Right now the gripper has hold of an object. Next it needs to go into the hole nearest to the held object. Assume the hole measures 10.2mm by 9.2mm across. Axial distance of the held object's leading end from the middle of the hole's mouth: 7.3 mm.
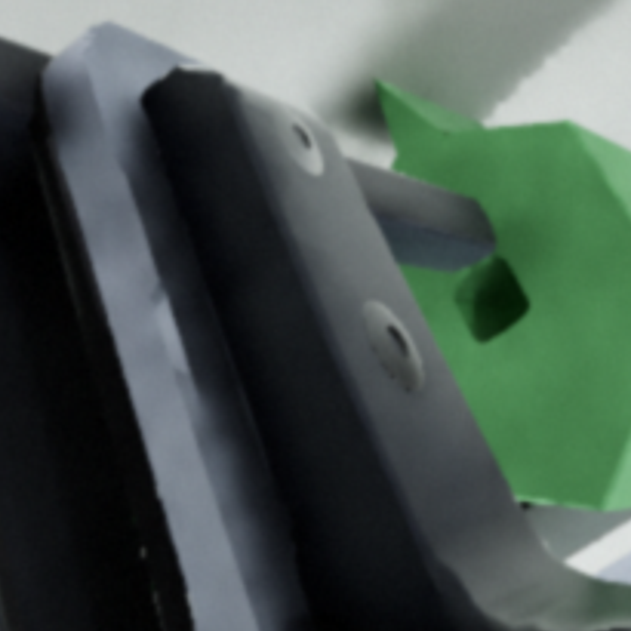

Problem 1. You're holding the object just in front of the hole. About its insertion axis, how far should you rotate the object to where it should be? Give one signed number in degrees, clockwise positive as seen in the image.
-6°
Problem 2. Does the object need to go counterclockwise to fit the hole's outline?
Yes
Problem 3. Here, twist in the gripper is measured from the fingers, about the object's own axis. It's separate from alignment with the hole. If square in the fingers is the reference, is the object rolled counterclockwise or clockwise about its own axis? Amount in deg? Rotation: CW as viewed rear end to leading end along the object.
Clockwise, 7 degrees
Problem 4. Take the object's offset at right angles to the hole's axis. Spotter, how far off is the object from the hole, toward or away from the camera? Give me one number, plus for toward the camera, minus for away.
-0.9 mm
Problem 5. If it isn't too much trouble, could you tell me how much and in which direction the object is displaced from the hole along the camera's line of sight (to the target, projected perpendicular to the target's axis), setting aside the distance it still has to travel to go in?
0.9 mm away from the camera
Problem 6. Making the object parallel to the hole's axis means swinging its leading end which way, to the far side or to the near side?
Near side
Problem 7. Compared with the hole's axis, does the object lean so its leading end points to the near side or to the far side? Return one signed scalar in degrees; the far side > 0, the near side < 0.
+7
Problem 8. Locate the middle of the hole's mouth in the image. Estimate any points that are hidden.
(489, 299)
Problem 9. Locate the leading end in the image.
(467, 236)
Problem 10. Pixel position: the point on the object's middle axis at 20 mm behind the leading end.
(410, 221)
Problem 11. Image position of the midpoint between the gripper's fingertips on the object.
(65, 139)
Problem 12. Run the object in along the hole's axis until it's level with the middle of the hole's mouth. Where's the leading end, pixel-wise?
(490, 243)
